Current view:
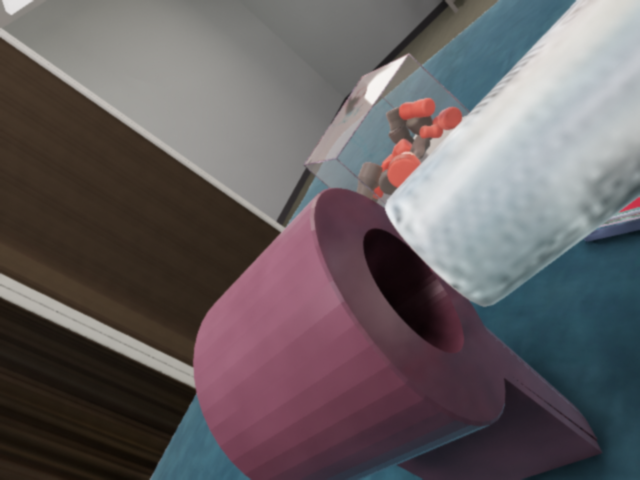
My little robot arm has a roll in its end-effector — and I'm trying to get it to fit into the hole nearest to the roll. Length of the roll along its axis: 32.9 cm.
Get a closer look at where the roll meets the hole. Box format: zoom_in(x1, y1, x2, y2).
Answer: zoom_in(250, 10, 640, 400)
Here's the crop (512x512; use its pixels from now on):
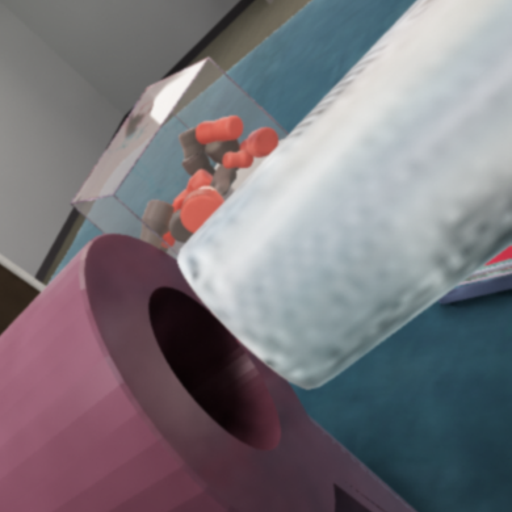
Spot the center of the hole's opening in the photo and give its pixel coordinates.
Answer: (215, 360)
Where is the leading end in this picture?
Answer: (239, 320)
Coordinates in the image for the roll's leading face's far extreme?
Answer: (250, 314)
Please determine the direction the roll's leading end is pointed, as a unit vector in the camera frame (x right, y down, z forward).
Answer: [-0.64, 0.69, 0.34]
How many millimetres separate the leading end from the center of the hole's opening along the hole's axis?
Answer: 9.4 mm
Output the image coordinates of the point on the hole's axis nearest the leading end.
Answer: (253, 332)
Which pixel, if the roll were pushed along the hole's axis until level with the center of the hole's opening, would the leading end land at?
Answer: (202, 348)
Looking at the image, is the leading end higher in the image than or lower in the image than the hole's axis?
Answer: higher
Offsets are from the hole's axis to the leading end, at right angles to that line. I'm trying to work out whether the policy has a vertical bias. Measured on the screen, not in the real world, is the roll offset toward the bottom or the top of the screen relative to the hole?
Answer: Top
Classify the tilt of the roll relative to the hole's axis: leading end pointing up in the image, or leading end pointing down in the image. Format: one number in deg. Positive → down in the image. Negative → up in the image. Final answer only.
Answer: +5
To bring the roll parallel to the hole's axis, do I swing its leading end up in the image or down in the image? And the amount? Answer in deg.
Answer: up, 5 degrees
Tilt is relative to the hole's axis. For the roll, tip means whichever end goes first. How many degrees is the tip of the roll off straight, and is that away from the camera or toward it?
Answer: 7°, toward the camera
